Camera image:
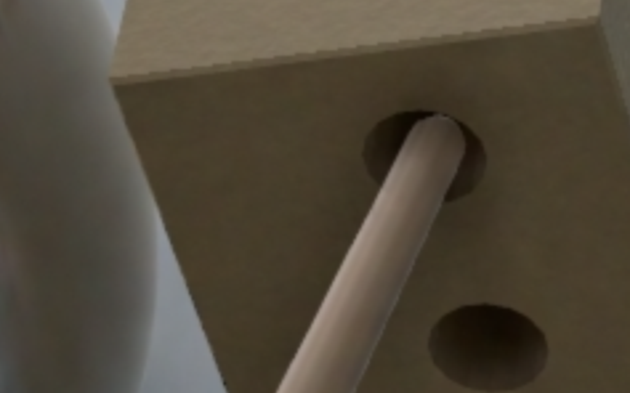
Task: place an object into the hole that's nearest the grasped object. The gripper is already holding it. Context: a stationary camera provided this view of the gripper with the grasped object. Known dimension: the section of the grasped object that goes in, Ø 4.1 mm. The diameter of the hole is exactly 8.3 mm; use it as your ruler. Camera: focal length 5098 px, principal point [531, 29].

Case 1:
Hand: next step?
Tilt the object's rear end 10 deg right and 5 deg away from the camera, pivoting on its leading end. Shift the object 3.1 mm away from the camera. Then push it straight in.

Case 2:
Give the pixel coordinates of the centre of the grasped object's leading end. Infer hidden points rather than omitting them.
[443, 129]

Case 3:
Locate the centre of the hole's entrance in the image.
[424, 157]

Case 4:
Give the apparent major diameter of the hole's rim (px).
125

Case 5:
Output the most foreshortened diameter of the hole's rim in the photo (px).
92

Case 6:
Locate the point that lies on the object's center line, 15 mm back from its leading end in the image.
[381, 257]

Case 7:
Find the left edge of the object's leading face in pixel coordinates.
[416, 121]

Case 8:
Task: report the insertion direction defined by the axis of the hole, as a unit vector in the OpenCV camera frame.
[0.09, -0.64, 0.76]

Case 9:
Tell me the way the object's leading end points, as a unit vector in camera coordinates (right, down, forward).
[0.25, -0.53, 0.81]

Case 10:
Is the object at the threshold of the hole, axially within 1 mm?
Yes

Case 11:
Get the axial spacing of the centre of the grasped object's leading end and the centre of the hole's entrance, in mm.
0.4

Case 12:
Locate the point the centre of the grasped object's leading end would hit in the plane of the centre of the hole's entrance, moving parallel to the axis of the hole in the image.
[444, 125]
